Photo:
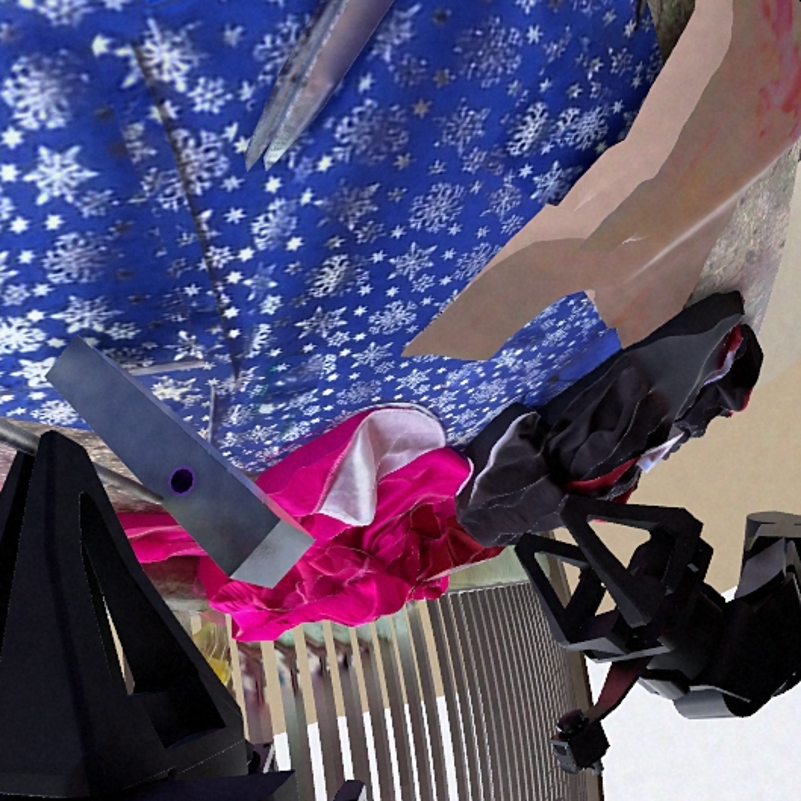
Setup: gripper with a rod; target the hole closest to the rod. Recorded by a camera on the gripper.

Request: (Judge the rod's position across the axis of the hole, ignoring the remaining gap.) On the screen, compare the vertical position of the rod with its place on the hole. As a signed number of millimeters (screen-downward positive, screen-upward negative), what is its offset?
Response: +8.6 mm

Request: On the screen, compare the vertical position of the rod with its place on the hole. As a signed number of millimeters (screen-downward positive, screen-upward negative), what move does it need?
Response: -8.6 mm

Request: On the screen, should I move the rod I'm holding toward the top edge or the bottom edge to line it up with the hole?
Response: top

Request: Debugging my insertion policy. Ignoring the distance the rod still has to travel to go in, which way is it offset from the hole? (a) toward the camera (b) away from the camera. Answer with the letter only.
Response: b

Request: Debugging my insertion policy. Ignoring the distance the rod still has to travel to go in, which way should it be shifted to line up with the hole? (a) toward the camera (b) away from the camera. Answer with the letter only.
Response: a

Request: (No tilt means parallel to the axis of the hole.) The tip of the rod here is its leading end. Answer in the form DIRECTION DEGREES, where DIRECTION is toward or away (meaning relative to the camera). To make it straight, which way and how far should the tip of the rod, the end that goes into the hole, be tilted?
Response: toward 6.3

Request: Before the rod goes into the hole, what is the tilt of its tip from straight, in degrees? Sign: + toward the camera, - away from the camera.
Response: -6.3°
